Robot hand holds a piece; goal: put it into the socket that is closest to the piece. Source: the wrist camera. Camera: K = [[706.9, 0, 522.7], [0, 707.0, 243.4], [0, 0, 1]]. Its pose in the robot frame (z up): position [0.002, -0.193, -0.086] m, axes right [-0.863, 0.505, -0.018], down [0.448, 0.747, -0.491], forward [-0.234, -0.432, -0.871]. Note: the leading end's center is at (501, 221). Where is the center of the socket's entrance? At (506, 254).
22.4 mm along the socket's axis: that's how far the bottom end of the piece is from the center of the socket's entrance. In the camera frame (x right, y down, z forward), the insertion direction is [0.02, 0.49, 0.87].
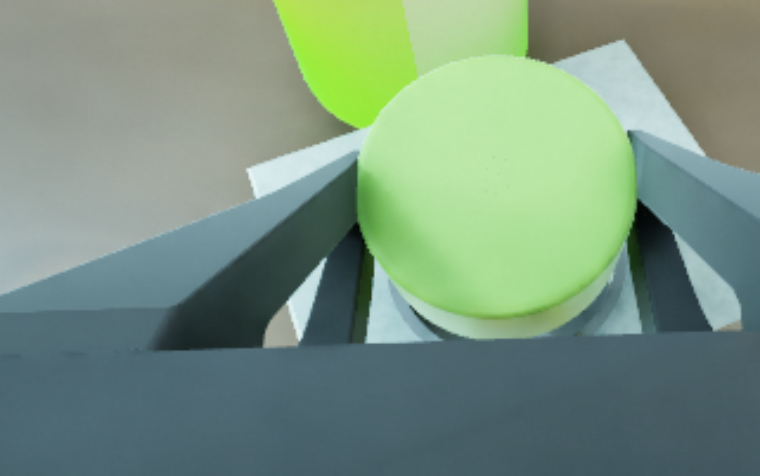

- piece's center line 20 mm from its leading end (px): (496, 180)
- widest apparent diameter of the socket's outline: 216 px
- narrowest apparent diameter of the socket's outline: 189 px
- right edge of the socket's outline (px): (613, 245)
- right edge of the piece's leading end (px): (622, 210)
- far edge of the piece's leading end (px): (491, 112)
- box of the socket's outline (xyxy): [398, 167, 614, 356]
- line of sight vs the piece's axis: 20°
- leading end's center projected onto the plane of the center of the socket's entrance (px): (505, 272)
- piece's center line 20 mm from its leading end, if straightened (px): (495, 160)

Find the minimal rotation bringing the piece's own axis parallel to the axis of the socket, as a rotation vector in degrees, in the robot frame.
[10, -5, 0]

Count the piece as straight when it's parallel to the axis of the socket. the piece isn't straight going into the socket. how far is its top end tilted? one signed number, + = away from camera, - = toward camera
-11°

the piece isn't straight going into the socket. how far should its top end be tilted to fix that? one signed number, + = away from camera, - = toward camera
+11°

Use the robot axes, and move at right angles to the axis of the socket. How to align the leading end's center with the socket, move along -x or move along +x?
-x

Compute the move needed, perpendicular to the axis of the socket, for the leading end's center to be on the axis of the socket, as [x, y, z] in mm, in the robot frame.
[-2.4, -4.0, 0.0]

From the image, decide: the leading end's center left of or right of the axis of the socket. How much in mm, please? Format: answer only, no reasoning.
left, 0.5 mm

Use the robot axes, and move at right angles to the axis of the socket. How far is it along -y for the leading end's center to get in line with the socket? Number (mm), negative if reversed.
+4.0

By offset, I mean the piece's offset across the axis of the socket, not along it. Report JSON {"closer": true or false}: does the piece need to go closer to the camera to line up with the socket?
{"closer": false}

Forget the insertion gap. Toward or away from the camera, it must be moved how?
Away from the camera
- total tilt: 11°
